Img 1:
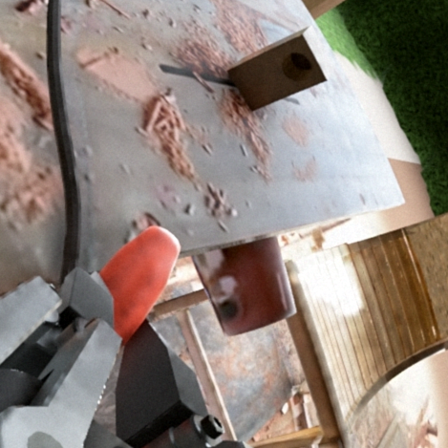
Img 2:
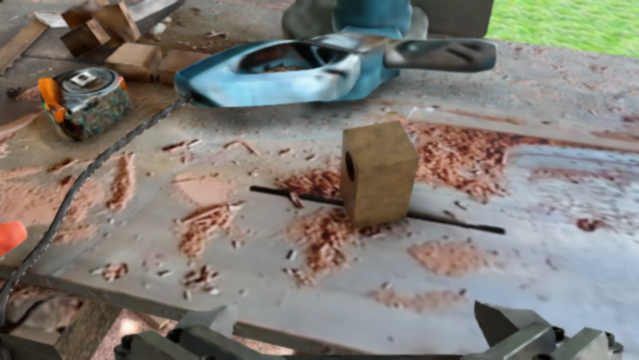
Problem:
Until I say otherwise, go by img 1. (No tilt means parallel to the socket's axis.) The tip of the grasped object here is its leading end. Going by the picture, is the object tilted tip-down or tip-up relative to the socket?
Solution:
tip-up

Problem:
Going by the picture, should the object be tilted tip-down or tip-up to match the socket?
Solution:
tip-down

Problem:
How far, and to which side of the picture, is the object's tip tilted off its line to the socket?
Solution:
6° to the right

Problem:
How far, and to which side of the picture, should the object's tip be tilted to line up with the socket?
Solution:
6° to the left

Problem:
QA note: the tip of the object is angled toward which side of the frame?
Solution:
Right
